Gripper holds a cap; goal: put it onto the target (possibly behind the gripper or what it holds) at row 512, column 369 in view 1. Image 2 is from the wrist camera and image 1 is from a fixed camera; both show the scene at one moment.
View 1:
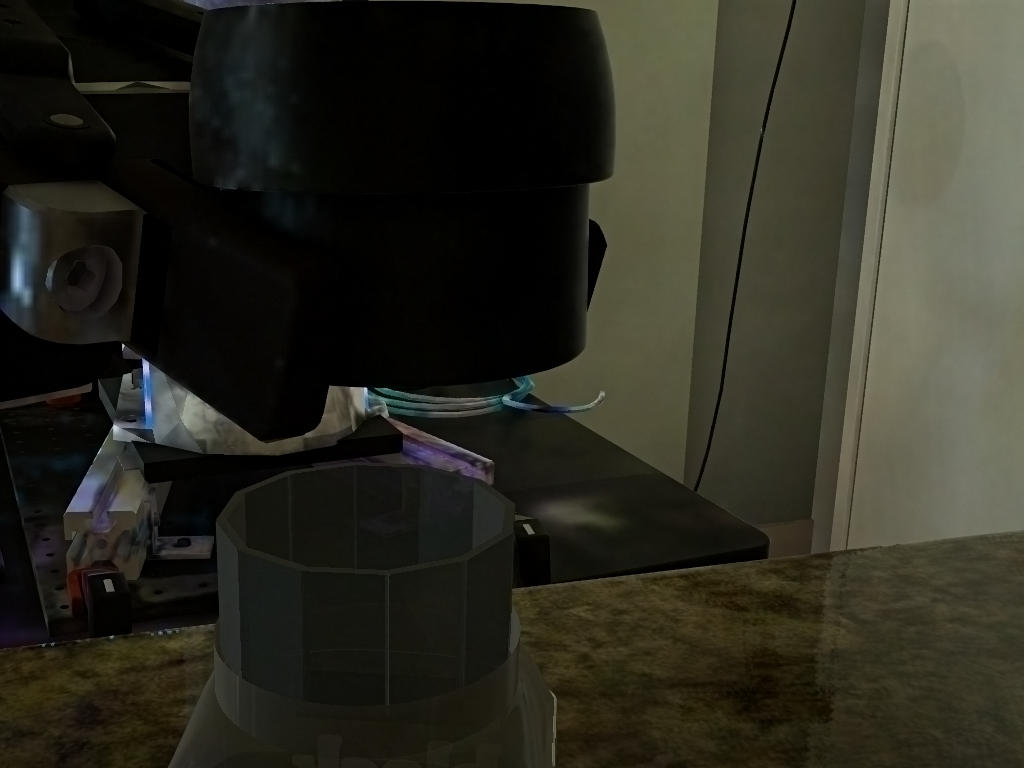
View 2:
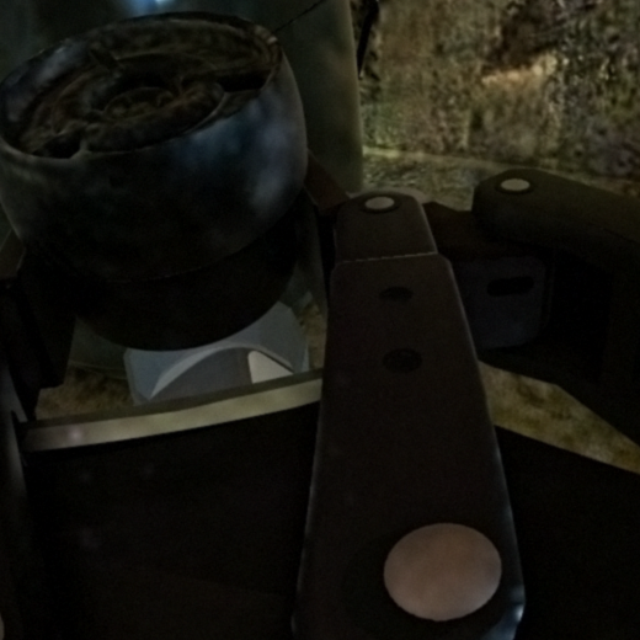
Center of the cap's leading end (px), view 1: (409, 347)
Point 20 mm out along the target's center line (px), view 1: (369, 372)
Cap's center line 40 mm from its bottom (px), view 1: (401, 32)
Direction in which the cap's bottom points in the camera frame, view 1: [0.00, 0.97, 0.23]
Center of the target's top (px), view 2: (214, 349)
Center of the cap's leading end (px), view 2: (179, 259)
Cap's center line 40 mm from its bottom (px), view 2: (134, 81)
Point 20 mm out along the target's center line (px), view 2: (200, 285)
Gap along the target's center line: 23.7 mm
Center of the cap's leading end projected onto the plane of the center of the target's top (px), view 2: (198, 337)
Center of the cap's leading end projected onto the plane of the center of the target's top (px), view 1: (408, 515)

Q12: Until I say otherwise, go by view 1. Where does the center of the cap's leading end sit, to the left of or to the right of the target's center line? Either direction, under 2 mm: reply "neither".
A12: Right

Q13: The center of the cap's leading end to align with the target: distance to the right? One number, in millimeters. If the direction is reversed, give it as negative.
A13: -5.3

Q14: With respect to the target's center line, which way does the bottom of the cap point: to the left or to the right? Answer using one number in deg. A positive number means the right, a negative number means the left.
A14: 2

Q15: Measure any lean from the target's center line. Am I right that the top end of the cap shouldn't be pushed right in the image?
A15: No

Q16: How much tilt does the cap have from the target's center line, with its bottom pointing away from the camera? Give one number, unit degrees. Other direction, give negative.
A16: -3

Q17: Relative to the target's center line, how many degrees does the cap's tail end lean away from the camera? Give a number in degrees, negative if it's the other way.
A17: 3

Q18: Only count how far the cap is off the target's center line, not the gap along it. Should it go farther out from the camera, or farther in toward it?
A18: Farther out from the camera, 1.2 mm.

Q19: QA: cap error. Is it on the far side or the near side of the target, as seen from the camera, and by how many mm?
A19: Near side, 1.2 mm
